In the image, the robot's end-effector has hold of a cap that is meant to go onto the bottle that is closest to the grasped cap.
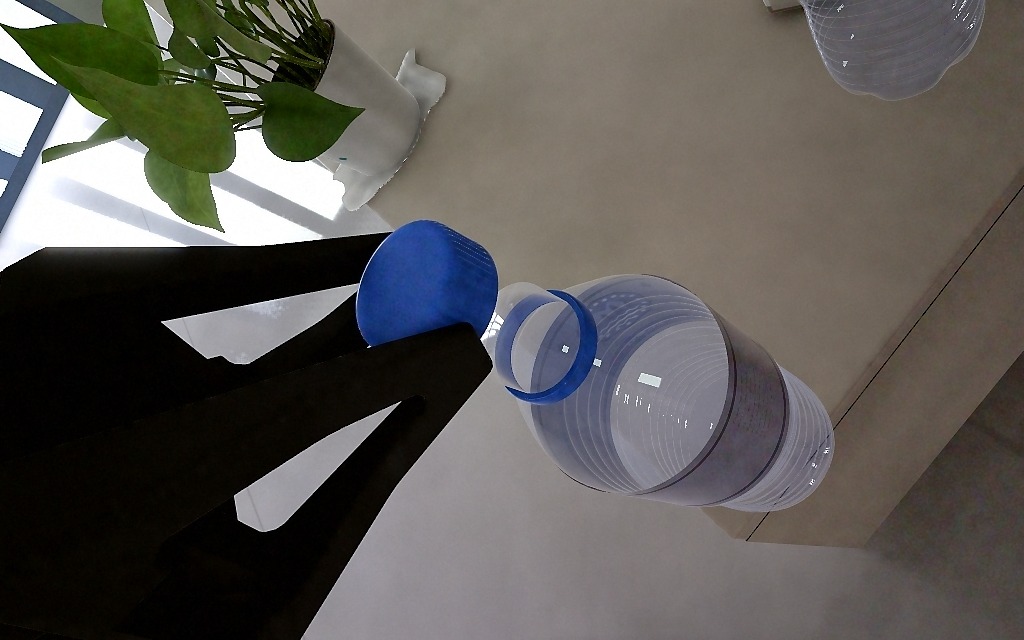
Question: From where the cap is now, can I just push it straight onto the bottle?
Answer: Yes. It's lined up and straight, so slide it straight on.
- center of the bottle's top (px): (511, 332)
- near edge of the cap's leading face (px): (490, 323)
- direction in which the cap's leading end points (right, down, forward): [0.61, 0.32, 0.73]
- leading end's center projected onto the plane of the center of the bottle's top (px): (511, 332)
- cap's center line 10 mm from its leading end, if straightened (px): (410, 289)
